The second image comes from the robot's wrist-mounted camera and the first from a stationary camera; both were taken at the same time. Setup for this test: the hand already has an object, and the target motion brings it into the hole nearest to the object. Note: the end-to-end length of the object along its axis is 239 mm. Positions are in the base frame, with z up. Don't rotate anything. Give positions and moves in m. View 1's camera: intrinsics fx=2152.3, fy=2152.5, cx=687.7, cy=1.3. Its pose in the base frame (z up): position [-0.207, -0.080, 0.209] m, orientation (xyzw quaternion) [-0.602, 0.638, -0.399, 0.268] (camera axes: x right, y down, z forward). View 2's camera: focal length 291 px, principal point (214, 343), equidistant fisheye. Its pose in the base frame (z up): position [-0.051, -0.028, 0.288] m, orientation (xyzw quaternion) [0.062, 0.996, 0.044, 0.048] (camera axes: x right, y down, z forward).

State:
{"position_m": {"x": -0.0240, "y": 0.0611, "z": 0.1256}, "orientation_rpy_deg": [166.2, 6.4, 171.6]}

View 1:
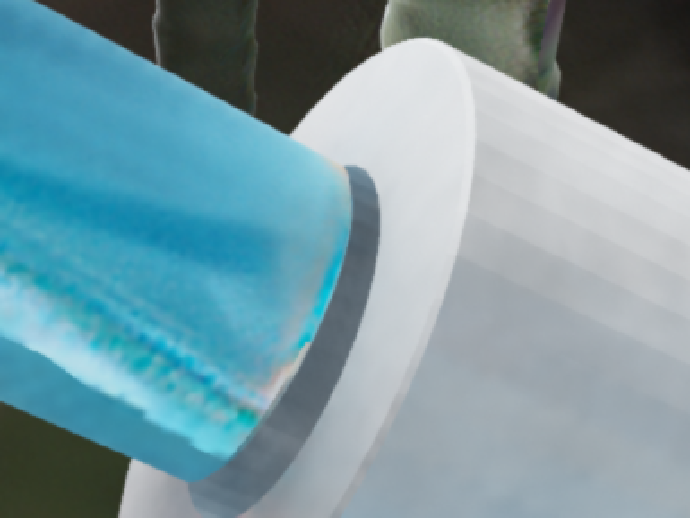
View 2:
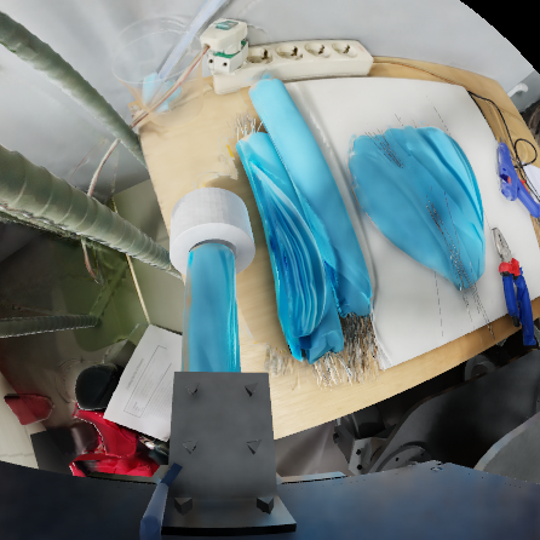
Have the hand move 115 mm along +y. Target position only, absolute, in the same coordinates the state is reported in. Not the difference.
{"x": -0.0240, "y": 0.1761, "z": 0.1256}
